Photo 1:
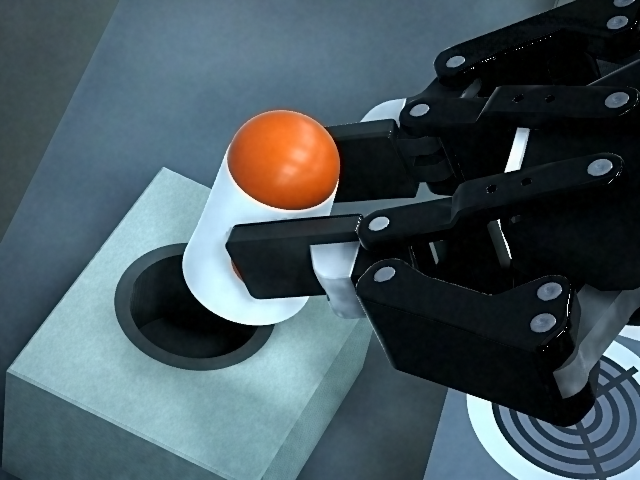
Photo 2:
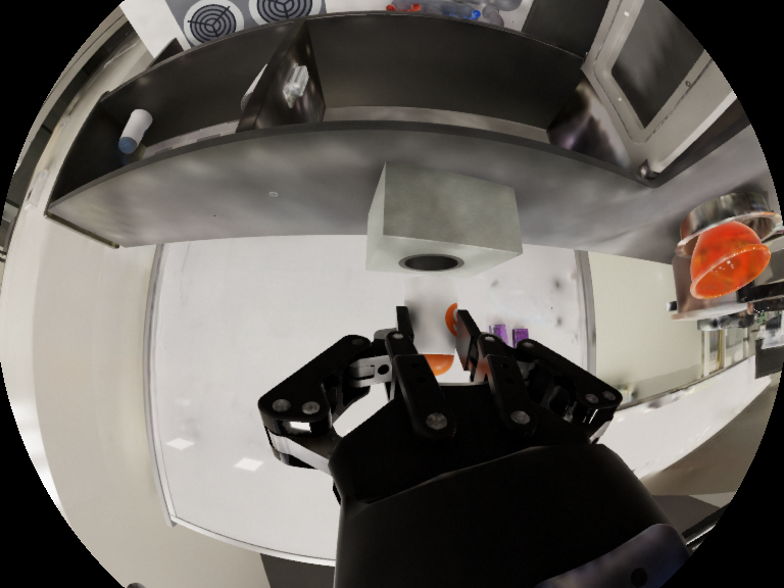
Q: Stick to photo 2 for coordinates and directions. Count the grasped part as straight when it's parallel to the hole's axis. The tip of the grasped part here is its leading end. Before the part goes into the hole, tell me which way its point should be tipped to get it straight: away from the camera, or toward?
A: Toward
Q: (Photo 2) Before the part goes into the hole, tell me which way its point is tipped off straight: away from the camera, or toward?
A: Away
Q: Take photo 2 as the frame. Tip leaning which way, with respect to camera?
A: Away from the camera.
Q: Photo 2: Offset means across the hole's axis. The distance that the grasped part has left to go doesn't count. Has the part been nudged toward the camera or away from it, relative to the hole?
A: Toward it
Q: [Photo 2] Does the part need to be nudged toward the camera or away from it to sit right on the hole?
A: Away from it
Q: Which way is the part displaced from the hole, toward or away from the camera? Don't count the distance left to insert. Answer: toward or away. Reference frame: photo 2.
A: toward
